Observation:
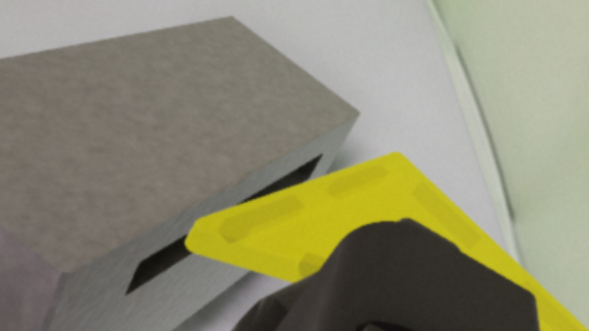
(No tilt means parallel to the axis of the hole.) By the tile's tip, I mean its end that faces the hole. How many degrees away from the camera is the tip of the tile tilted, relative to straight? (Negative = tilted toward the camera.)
6°

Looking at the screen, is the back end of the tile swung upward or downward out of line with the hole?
downward

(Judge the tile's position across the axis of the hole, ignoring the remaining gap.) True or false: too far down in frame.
False

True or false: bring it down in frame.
True

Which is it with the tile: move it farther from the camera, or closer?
Move it farther from the camera, 19.0 mm.

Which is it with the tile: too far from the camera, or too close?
Too close to the camera, 19.0 mm.
